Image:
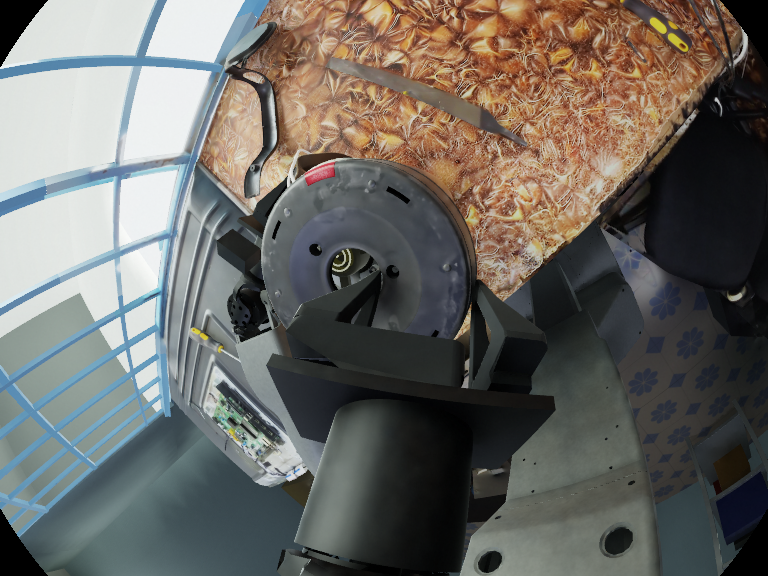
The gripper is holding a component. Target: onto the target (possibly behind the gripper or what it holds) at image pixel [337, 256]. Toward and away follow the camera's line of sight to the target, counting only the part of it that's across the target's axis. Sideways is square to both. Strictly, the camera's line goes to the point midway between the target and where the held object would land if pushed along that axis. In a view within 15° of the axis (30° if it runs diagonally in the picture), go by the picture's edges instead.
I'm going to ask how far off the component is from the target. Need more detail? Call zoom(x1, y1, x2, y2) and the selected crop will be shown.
zoom(240, 130, 590, 480)
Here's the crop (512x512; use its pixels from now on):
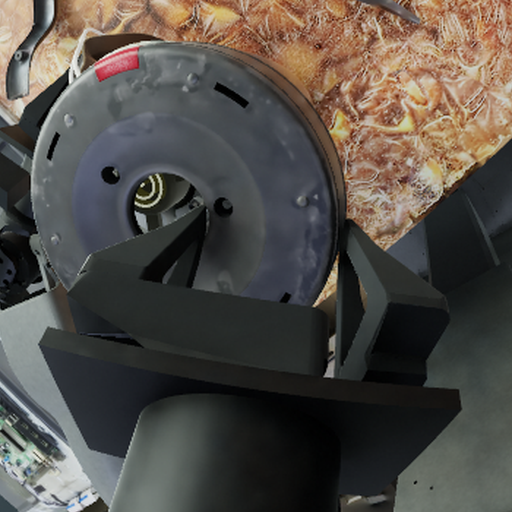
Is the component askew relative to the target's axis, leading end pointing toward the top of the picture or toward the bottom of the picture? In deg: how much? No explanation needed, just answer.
down, 1 degree
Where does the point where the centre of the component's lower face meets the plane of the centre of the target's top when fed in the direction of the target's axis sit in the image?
[194, 195]
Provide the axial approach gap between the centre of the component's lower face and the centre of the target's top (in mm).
10.2 mm
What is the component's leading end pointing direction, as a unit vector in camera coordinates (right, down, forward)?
[0.33, -0.34, 0.88]
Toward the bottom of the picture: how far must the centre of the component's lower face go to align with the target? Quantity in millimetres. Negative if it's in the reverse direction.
-19.9
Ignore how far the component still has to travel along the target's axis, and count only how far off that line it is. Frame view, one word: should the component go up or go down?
up
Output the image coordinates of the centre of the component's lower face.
[185, 202]
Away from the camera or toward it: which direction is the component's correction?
Away from the camera.
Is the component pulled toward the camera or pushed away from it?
pulled
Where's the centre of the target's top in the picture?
[141, 184]
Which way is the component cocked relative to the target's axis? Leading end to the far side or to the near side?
far side
